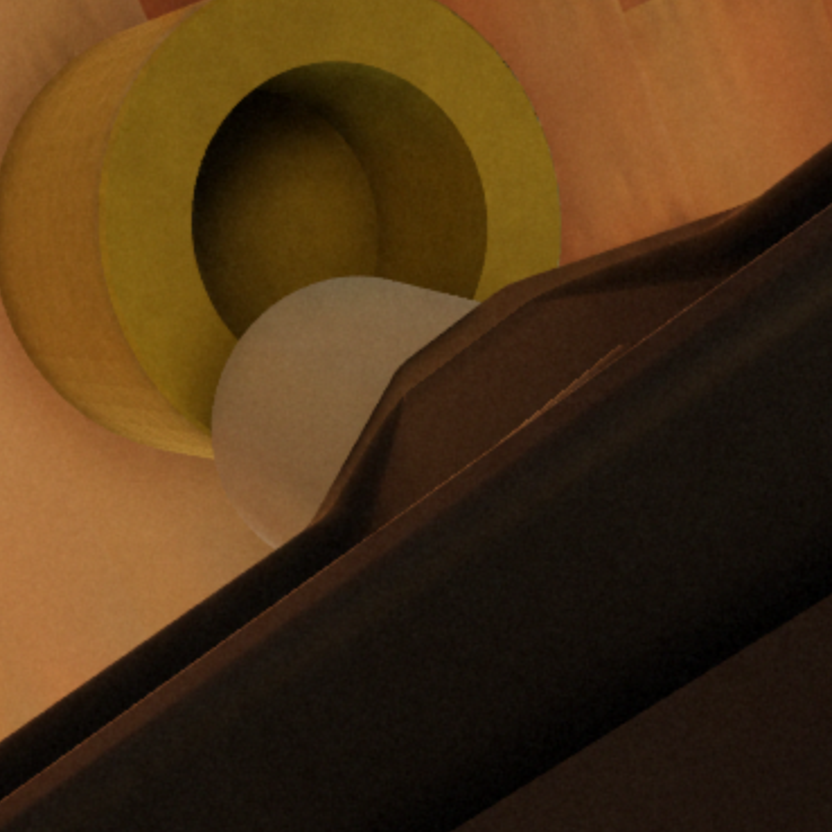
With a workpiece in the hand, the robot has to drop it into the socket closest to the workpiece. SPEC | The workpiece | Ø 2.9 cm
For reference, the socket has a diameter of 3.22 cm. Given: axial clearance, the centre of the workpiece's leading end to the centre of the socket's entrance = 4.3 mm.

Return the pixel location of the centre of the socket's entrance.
[344, 225]

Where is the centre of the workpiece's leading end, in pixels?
[354, 423]

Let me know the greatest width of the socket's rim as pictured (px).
326 px

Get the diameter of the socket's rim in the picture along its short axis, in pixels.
293 px

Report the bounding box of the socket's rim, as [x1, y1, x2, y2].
[191, 62, 487, 387]

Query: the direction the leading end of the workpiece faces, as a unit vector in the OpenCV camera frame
[-0.34, -0.18, 0.92]

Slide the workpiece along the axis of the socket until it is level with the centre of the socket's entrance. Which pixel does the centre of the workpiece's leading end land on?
[336, 421]

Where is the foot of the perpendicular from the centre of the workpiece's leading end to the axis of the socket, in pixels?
[362, 223]

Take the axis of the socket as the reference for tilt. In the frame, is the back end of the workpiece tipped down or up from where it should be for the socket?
down

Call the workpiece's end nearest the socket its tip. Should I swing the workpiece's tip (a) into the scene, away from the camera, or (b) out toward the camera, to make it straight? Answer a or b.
b

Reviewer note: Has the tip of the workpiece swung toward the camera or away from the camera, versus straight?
The tip has swung 7° away from the camera.

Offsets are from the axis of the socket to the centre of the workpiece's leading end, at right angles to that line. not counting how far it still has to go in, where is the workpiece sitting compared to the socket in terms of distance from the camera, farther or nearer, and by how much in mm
nearer, 0.7 mm
